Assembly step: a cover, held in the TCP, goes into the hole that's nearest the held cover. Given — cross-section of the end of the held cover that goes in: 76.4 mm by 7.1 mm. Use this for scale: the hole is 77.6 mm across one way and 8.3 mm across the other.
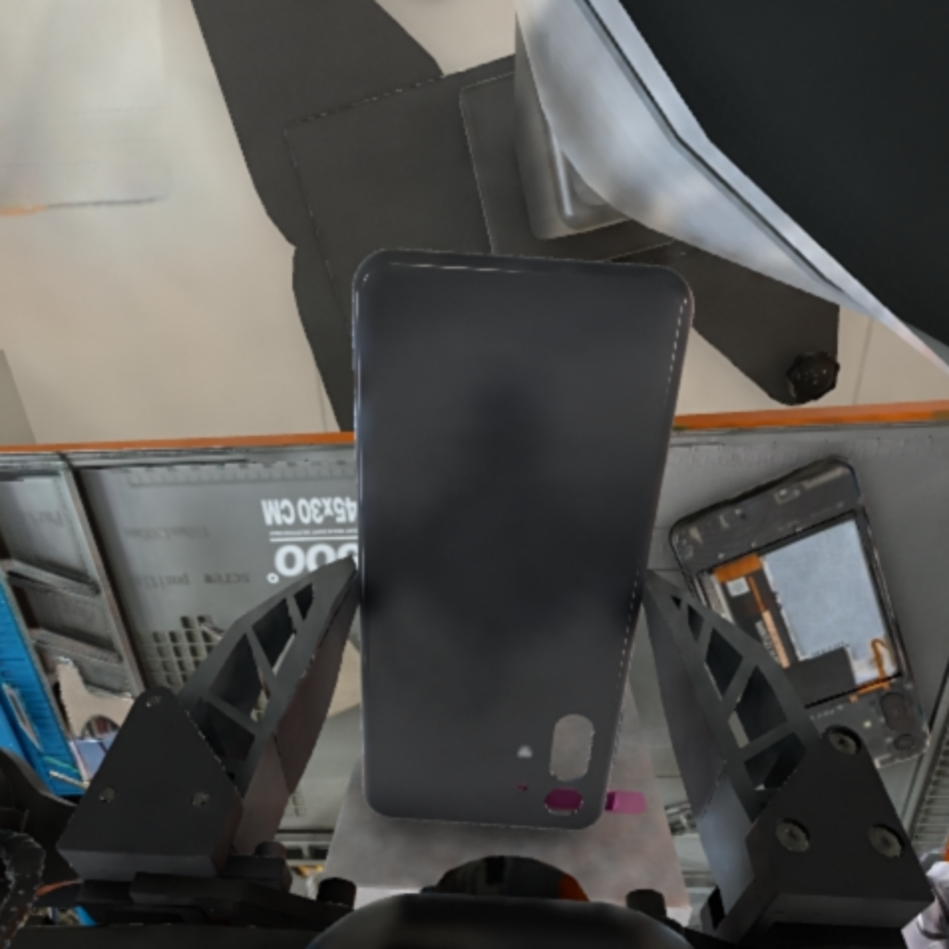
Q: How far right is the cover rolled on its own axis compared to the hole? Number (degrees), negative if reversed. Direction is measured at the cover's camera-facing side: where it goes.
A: 0.0

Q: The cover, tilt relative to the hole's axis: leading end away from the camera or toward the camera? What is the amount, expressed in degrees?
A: Toward, 1.6°

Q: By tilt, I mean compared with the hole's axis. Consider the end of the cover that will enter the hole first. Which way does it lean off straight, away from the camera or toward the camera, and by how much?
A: Toward the camera, 1.6°

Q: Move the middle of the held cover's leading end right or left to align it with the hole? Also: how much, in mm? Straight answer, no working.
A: Right, 7.0 mm

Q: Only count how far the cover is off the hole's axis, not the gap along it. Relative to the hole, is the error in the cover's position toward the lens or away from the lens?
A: Toward the lens
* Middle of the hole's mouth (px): (505, 794)
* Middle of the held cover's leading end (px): (482, 820)
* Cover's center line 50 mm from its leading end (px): (492, 692)
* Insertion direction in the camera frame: [-0.06, 0.90, 0.44]
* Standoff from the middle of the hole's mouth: 2.4 mm
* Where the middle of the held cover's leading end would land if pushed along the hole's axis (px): (481, 825)
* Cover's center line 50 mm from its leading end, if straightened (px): (491, 694)
